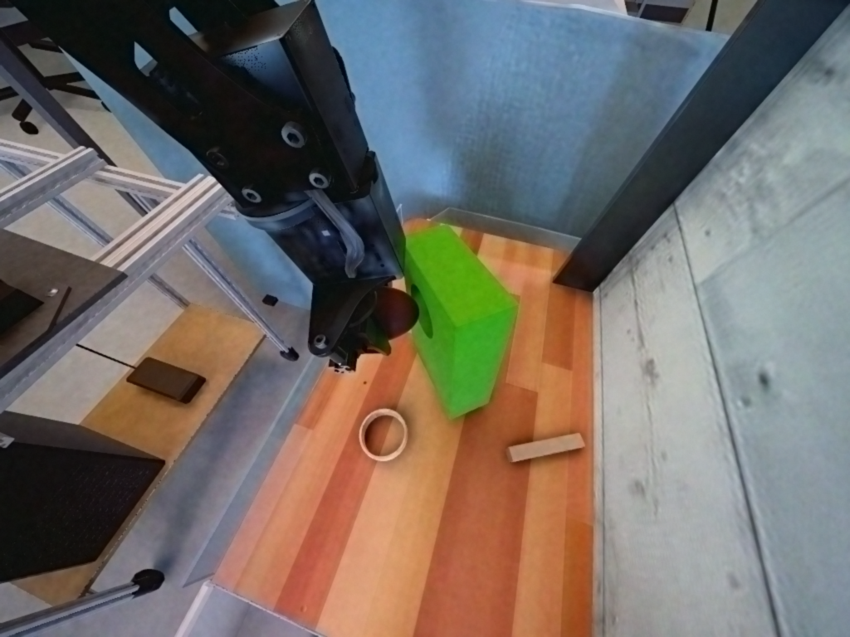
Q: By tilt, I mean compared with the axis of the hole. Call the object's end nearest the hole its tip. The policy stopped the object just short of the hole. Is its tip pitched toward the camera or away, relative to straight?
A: Its tip is pitched toward the camera.
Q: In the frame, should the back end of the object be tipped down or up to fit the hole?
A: down
